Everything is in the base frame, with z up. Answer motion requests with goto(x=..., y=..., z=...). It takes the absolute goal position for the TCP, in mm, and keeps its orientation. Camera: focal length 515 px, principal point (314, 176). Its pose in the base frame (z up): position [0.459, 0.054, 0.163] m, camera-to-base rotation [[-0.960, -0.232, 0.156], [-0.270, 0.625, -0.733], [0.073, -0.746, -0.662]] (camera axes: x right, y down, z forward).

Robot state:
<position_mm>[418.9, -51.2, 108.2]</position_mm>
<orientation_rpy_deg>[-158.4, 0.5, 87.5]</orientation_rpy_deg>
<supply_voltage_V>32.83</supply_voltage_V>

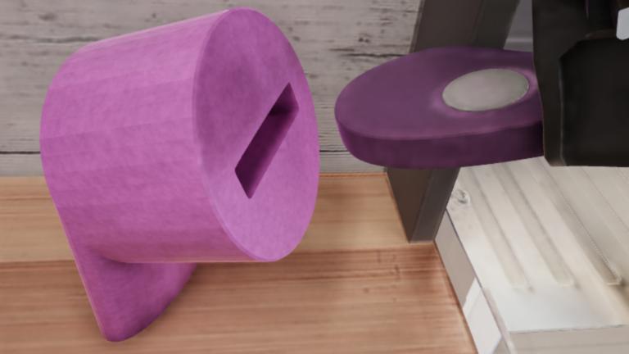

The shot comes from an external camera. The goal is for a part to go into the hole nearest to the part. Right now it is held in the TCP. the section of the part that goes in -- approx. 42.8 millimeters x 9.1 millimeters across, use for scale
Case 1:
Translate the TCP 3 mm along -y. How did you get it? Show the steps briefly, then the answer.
Now at [418.9, -51.2, 108.2]
Move by [0.0, -3.0, 0.0]
x: 418.9 + 0.0 = 418.9
y: -51.2 - 3.0 = -54.2
z: 108.2 + 0.0 = 108.2
Final answer: goto(x=418.9, y=-54.2, z=108.2)
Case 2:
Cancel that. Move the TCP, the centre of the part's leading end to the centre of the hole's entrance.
goto(x=437.6, y=-51.1, z=95.5)
